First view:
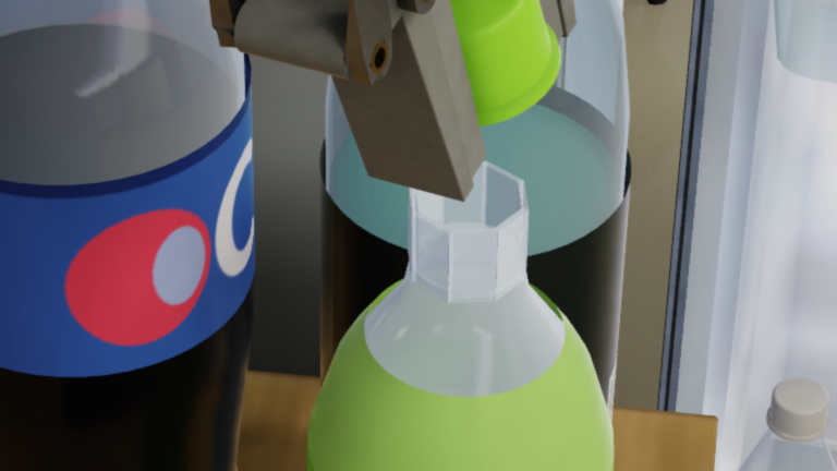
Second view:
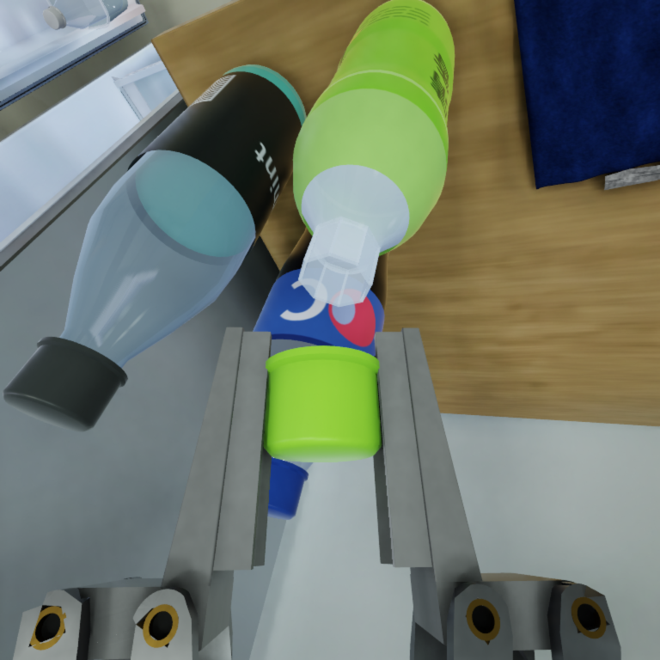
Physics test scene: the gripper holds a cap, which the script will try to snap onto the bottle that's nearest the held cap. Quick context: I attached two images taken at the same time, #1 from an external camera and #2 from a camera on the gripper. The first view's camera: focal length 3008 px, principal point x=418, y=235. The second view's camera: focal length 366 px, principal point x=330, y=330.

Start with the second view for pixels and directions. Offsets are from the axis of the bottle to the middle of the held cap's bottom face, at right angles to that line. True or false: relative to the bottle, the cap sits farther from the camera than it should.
False
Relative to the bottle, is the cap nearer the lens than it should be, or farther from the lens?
Nearer
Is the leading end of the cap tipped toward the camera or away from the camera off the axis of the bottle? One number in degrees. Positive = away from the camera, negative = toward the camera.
-7
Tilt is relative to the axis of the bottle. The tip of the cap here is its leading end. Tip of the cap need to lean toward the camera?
No
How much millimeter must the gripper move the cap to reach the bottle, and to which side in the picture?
4.1 mm to the left
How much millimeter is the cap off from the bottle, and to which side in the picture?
4.1 mm to the right
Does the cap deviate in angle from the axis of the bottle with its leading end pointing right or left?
left
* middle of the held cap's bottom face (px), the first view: x=482, y=69
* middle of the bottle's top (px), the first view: x=468, y=196
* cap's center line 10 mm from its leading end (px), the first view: x=472, y=35
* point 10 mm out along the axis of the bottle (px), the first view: x=469, y=159
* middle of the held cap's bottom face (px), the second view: x=322, y=370
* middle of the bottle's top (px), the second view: x=334, y=282
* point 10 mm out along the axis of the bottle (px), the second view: x=327, y=303
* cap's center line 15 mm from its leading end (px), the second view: x=322, y=423
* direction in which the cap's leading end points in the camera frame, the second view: [-0.01, -0.89, 0.46]
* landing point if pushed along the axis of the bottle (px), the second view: x=348, y=275
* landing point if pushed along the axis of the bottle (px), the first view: x=477, y=215
